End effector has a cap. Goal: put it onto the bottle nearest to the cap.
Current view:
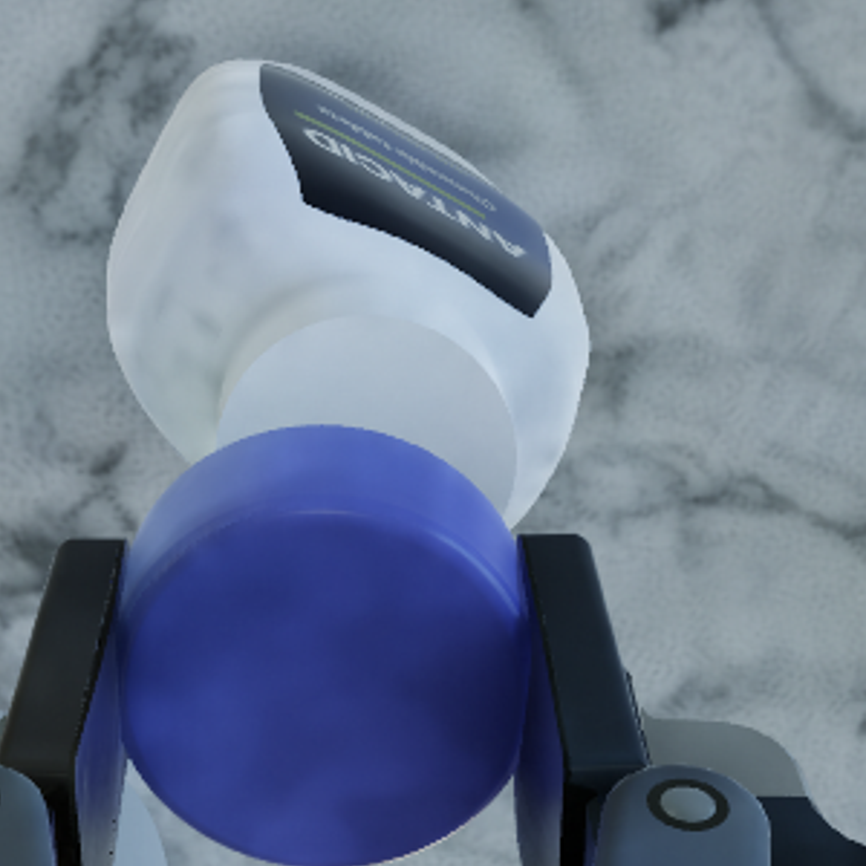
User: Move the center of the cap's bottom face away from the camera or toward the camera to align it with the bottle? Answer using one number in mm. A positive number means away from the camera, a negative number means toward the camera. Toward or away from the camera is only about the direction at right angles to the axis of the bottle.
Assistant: -1.2

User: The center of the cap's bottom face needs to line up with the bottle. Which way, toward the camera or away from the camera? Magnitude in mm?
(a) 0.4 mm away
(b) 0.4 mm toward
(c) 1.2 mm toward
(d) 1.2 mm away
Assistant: c

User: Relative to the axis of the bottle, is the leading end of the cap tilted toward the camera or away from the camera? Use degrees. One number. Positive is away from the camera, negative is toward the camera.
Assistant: -3.7

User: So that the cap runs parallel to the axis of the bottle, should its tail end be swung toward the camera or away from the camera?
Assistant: Toward

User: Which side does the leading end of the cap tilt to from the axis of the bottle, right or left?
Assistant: Right

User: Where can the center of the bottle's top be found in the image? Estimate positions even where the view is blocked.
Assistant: [365, 463]

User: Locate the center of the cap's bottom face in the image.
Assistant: [325, 611]

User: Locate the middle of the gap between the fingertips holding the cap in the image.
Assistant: [325, 616]

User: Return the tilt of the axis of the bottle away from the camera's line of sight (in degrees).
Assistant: 21.5°

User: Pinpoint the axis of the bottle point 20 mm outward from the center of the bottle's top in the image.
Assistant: [373, 533]

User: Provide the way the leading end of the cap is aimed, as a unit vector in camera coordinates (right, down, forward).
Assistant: [-0.01, -0.40, 0.92]

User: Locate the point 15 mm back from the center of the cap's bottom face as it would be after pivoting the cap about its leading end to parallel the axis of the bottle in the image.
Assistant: [329, 686]

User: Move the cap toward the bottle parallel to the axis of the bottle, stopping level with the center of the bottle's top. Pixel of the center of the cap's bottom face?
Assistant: [318, 477]
